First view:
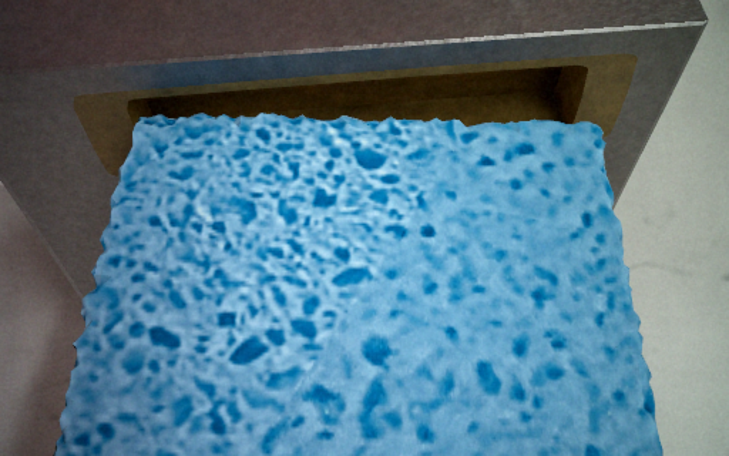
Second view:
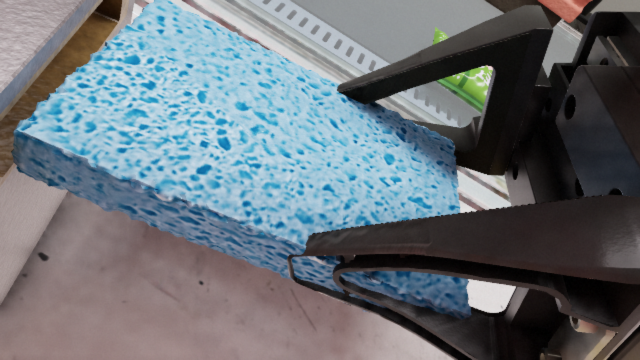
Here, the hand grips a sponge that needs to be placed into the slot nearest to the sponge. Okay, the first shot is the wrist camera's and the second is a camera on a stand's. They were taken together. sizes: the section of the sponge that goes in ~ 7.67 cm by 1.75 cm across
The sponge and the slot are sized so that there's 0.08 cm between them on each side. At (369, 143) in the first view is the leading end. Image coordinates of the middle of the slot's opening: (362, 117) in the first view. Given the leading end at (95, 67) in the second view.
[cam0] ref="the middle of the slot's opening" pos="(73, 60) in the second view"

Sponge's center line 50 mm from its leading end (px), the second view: (255, 139)
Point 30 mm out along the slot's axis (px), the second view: (178, 100)
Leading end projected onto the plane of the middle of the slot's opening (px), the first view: (365, 117)
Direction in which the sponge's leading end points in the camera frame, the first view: [0.02, -0.83, 0.55]
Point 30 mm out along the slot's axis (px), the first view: (382, 267)

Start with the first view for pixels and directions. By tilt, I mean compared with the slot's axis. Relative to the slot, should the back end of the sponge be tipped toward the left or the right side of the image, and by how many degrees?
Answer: Toward the right side, 7 degrees

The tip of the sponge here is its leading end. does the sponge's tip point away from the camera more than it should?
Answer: yes

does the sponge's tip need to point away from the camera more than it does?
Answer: no

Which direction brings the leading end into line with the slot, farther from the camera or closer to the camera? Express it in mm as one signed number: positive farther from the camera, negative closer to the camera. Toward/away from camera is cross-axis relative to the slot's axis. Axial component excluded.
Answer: 0
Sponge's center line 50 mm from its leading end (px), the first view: (364, 428)
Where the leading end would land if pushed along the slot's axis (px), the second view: (74, 59)
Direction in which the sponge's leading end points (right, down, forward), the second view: [-0.90, -0.40, -0.19]
